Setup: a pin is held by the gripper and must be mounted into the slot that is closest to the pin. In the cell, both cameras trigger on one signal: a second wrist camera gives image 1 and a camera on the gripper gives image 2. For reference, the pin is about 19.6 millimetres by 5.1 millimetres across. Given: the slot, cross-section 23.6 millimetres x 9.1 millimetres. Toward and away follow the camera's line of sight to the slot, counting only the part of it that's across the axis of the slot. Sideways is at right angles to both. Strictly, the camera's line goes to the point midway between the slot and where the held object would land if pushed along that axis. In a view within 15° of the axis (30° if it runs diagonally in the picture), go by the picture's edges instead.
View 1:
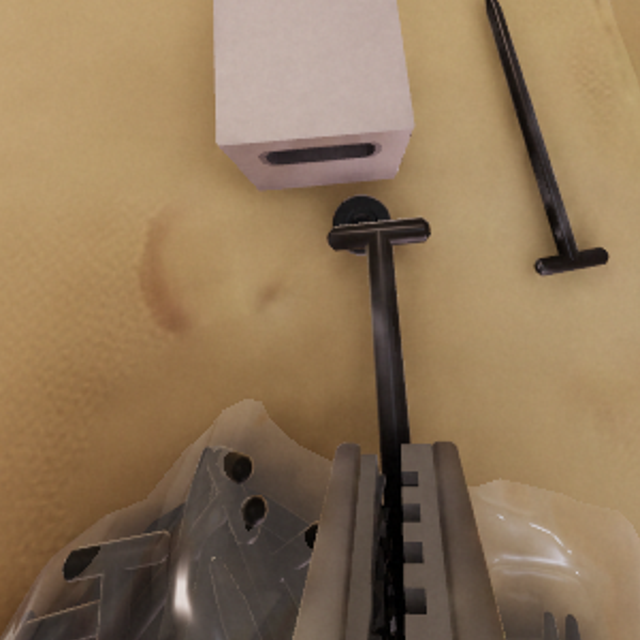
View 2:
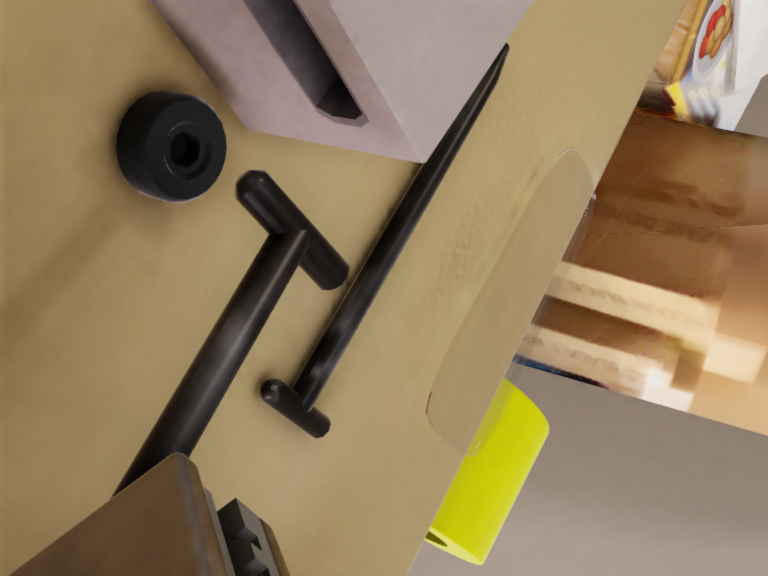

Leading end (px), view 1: x=377, y=222
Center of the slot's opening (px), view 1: x=321, y=154
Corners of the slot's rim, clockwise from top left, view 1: x=262, y=152, x=376, y=142, x=373, y=156, x=271, y=165
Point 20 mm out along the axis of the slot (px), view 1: x=329, y=245
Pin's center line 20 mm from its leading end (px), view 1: x=386, y=331
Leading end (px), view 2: x=302, y=217
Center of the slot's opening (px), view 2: x=301, y=52
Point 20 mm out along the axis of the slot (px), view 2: x=210, y=171
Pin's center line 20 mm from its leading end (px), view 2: x=223, y=352
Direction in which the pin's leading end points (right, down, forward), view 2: [0.40, -0.80, 0.45]
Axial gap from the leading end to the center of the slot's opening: 17 mm
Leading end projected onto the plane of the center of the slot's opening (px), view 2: x=375, y=114
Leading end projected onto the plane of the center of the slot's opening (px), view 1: x=367, y=138

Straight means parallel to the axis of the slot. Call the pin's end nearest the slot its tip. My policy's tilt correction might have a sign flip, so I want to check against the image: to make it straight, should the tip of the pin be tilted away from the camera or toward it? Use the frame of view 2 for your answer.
The tip should be tilted toward the camera.

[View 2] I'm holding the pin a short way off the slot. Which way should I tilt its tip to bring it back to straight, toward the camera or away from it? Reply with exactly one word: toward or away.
toward

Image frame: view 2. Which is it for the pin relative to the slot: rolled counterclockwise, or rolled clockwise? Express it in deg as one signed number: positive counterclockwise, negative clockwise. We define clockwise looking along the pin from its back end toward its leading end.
+10

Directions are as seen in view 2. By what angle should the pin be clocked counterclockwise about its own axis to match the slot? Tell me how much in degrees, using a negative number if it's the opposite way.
-10

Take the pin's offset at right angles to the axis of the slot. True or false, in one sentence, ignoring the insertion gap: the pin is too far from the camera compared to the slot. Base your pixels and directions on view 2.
True, it is too far from the camera.

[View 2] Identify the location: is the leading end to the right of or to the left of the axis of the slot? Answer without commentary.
Right

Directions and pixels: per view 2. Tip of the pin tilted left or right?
Left

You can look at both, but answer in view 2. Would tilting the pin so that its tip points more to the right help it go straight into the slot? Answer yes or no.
yes

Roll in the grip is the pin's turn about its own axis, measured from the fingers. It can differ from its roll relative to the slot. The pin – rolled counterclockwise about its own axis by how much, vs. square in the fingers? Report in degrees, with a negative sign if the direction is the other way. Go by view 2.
+3

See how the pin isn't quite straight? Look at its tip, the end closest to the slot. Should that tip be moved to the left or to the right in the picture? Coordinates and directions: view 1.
Left
